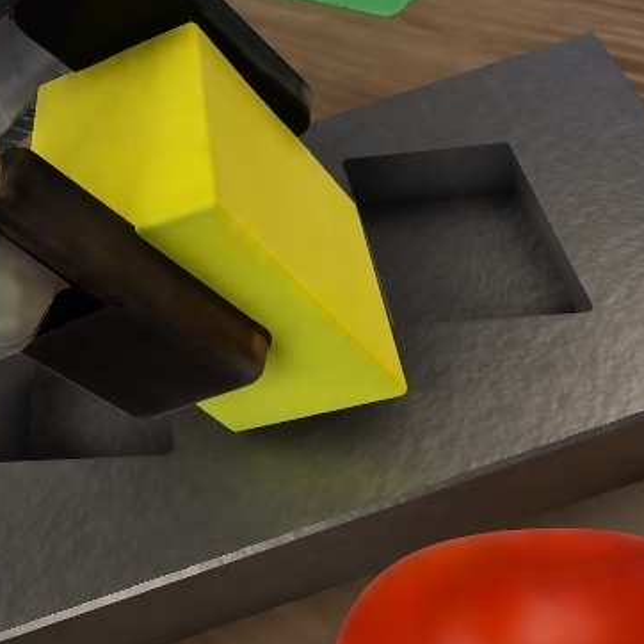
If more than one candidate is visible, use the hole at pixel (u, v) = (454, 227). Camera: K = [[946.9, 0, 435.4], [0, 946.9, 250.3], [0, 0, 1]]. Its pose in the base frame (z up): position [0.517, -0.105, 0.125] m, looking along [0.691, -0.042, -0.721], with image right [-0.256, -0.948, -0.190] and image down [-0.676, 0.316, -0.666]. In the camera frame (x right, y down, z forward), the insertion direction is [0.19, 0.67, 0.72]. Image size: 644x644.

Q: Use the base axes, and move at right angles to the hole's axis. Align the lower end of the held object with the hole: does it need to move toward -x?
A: No
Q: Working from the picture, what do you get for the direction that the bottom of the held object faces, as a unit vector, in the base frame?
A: [-0.04, -0.29, -0.96]
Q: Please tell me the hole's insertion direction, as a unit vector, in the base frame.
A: [0.00, 0.00, -1.00]
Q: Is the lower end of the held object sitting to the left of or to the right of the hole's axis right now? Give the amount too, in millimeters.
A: 26.9 mm left
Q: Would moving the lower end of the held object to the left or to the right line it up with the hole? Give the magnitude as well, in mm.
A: 26.9 mm right
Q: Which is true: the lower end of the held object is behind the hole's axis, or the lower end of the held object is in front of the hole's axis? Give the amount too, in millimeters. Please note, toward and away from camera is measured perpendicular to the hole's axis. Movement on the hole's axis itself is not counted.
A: 10.9 mm in front
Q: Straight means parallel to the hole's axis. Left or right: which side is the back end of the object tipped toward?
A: Left
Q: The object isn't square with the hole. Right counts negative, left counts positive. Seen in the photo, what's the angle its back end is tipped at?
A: 16.8°
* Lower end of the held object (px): (299, 312)
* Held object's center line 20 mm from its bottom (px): (215, 233)
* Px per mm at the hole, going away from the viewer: 4.4
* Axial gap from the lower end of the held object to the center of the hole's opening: 4.9 mm
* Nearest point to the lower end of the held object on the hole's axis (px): (448, 206)
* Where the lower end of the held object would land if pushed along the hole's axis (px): (309, 332)
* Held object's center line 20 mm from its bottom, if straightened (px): (255, 219)
